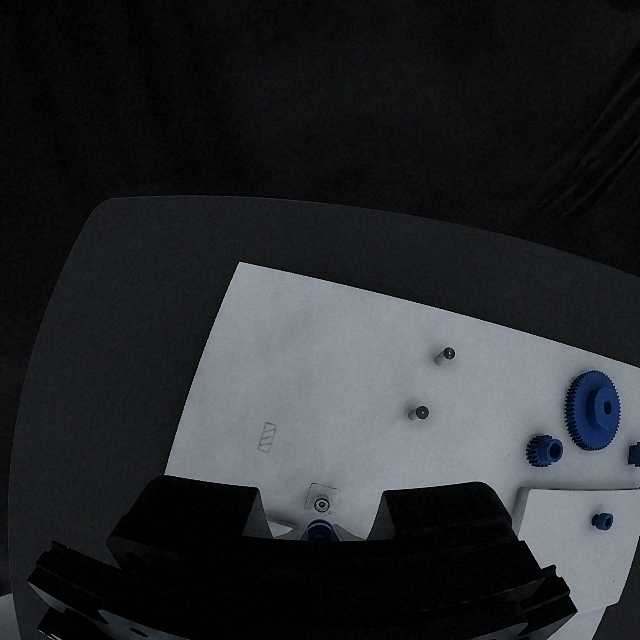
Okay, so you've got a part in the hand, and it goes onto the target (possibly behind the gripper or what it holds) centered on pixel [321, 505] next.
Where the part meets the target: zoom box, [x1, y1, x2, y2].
[280, 490, 380, 590]
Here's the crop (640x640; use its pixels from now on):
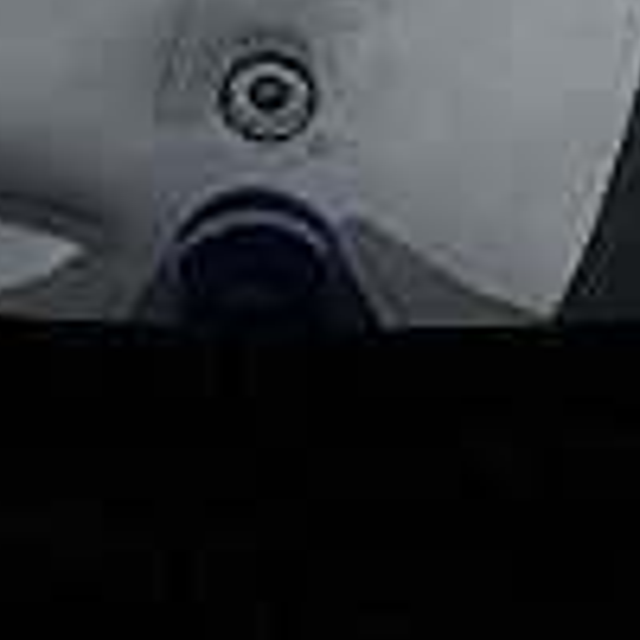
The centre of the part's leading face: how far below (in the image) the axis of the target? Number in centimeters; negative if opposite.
1.29
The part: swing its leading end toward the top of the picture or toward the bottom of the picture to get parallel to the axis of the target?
up
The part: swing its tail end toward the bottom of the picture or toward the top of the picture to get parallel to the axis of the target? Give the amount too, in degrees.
down, 5.3°
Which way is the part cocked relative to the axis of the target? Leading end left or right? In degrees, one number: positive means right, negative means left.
-0.7
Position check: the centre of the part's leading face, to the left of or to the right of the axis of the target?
left
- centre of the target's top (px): [268, 99]
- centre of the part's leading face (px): [255, 265]
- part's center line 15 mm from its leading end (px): [254, 303]
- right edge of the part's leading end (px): [343, 265]
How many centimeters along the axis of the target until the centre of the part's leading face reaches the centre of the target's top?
Can't tell exactly when looking along the axis: probably 0.10 to 2.00 cm. A look from the side would settle it.
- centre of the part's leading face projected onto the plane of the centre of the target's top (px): [256, 236]
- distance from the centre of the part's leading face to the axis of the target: 1.29 cm
